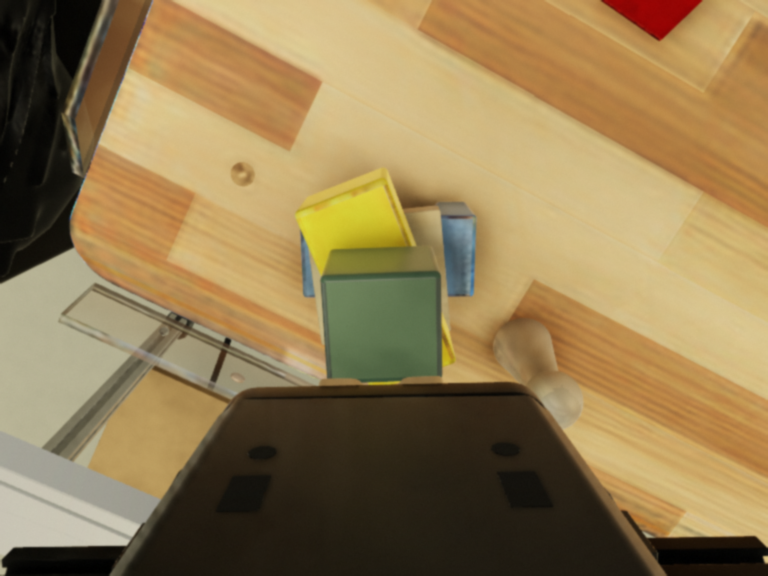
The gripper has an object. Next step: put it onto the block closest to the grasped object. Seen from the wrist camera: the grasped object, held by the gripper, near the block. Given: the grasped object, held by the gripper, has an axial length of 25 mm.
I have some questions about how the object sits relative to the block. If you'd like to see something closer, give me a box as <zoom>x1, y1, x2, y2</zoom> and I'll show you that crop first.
<zoom>220, 210, 550, 540</zoom>
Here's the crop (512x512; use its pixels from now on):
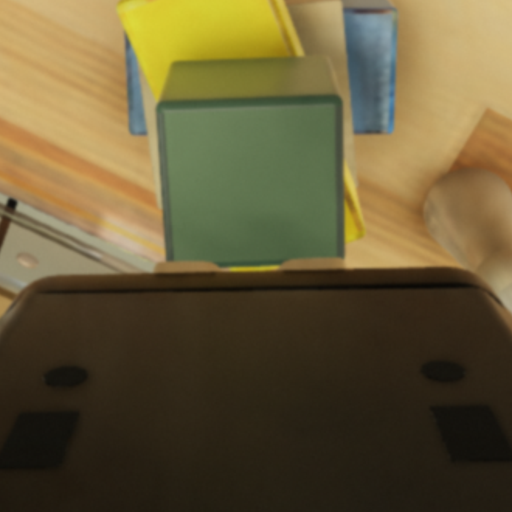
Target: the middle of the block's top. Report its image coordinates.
(252, 187)
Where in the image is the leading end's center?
(251, 340)
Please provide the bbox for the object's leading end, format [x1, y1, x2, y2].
[152, 255, 345, 419]
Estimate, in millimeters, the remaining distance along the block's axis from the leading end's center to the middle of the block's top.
31.8 mm
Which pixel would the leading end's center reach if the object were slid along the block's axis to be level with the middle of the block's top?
(252, 243)
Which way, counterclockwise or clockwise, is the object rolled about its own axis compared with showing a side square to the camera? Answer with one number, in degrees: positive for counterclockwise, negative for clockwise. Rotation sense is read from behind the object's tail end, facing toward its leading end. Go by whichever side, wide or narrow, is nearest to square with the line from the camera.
1
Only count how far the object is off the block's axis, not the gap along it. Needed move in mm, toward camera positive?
9.7 mm
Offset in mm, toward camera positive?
-9.7 mm
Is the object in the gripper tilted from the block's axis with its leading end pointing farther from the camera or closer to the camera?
Closer
